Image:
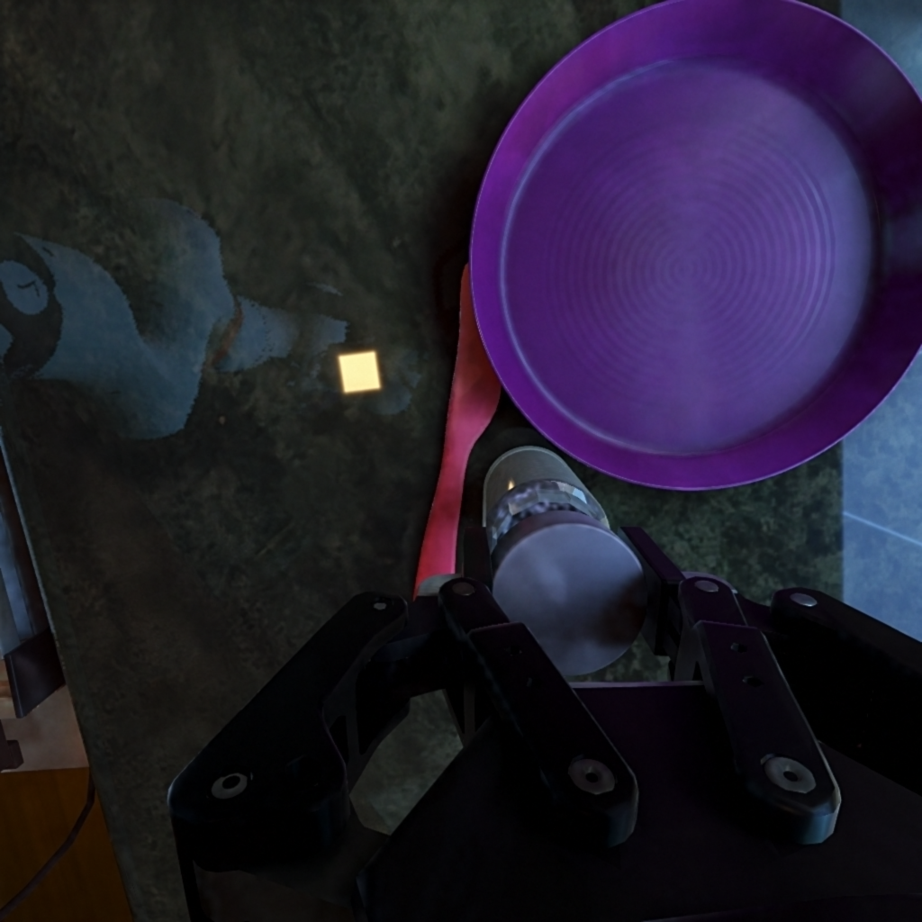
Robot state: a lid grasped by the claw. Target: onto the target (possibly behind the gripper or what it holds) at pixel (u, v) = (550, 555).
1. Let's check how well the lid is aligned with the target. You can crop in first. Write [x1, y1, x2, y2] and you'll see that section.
[420, 450, 680, 710]
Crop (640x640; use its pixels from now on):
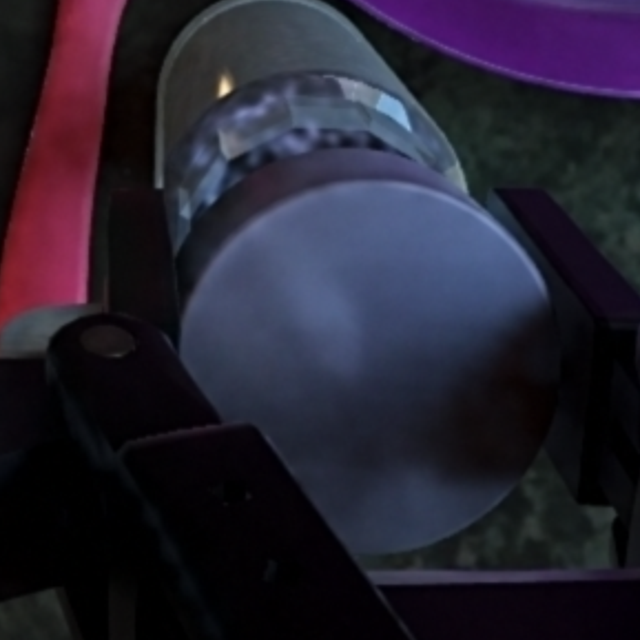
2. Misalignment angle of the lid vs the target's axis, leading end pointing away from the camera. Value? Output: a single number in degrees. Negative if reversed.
+1
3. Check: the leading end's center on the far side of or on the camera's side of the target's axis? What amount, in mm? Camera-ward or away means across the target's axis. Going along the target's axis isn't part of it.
far side, 5.3 mm
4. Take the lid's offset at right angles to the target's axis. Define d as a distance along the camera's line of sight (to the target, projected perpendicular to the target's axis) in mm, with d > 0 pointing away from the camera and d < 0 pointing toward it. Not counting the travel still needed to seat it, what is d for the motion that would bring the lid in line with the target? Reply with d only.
-5.3
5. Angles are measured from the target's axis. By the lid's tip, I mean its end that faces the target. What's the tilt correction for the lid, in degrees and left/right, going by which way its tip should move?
4° right
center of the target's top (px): x=322, y=259
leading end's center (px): x=340, y=323
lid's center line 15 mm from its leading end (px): x=366, y=373
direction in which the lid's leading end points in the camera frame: [-0.01, -0.13, 0.99]
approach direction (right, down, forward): [0.05, -0.17, 0.98]
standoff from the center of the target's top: 7.7 mm
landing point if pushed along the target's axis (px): x=332, y=298
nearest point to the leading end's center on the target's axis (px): x=330, y=282
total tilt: 4 degrees
